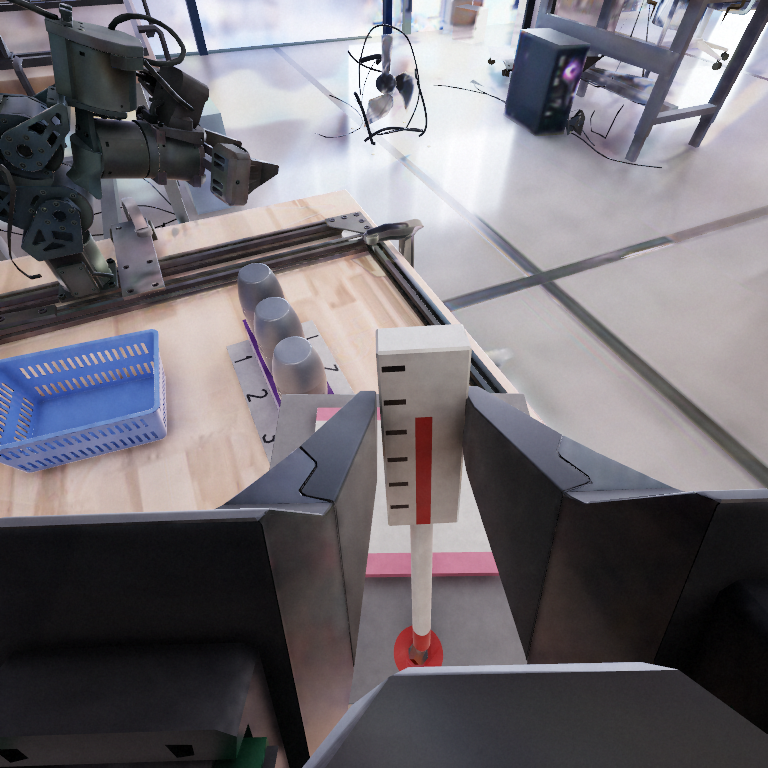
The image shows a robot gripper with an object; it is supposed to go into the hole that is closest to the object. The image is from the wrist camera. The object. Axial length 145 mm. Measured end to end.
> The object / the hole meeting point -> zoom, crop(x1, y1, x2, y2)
crop(370, 600, 470, 700)
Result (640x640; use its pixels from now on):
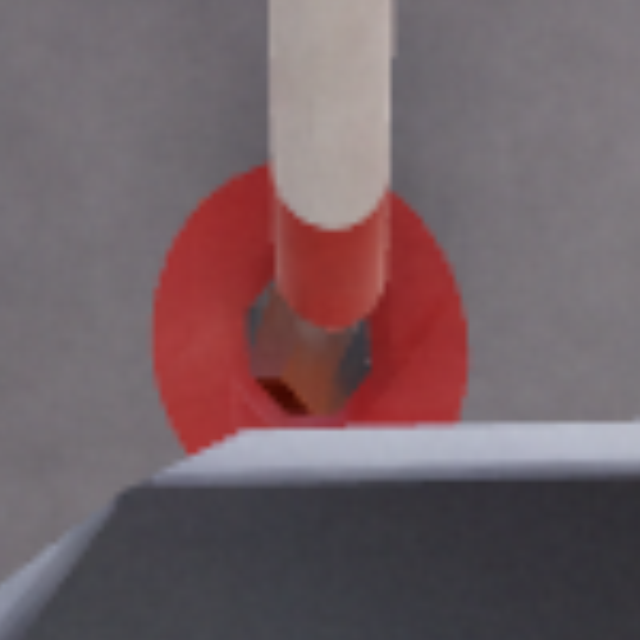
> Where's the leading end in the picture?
(330, 297)
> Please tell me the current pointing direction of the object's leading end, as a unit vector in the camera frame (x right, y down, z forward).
[0.05, 0.81, 0.58]
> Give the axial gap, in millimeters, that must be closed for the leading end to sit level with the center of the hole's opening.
Hard to tell from nearly end-on: roughly 5 to 29 mm. A look from the side would settle it.
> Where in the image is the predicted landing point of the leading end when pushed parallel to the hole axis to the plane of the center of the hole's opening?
(308, 343)
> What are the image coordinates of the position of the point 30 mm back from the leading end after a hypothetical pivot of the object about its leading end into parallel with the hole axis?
(372, 204)
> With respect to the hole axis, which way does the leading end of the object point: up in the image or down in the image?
down
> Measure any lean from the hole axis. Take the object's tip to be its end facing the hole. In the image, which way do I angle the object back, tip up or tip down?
Tip up
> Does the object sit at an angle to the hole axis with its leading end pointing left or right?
right
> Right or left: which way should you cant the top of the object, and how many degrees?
Right, 3.6 degrees
